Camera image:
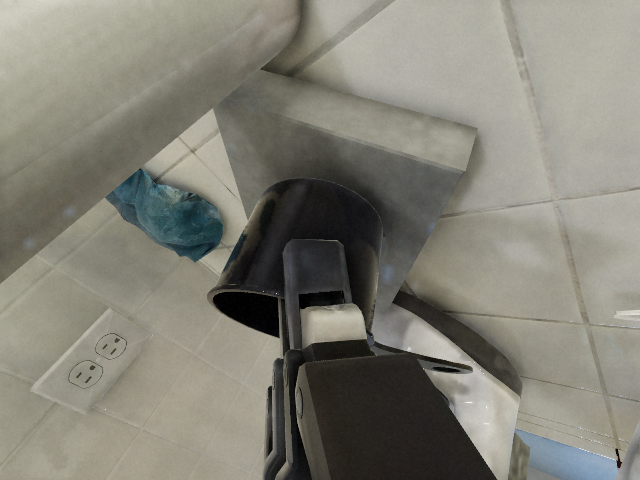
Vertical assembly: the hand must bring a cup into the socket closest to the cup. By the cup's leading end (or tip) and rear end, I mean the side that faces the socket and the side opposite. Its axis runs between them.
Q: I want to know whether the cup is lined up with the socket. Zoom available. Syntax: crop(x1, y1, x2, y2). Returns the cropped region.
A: crop(170, 80, 440, 350)
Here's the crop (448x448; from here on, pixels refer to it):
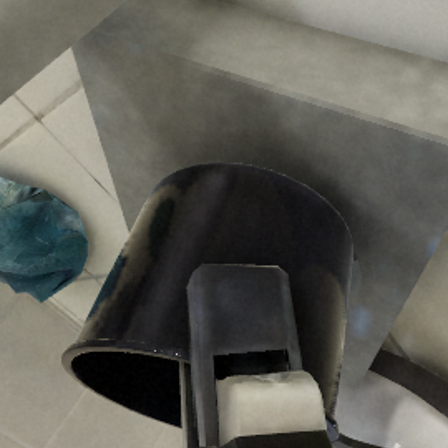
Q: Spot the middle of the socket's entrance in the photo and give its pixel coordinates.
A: [262, 251]
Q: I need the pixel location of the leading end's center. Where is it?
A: [249, 231]
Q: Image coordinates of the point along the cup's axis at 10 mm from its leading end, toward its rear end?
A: [242, 255]
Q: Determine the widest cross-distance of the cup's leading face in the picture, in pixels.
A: 203
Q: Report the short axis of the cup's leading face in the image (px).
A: 116
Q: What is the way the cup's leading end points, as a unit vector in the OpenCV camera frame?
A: [0.24, -0.83, 0.50]
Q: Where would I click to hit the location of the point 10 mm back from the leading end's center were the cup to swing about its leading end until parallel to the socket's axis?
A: [236, 252]
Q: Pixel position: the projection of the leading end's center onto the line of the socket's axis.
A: [252, 268]
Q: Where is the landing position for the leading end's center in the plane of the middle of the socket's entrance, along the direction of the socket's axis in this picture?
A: [260, 213]
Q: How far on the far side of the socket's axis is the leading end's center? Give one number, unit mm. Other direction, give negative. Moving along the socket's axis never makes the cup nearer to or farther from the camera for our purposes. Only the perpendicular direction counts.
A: -21
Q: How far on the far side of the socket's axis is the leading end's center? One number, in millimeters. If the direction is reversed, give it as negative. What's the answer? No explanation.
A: -21
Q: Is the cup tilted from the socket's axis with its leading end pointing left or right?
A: left
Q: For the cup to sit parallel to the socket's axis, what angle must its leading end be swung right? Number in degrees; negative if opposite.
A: 12.6
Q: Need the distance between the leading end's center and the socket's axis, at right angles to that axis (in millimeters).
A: 22
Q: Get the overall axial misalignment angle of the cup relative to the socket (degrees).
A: 12.6
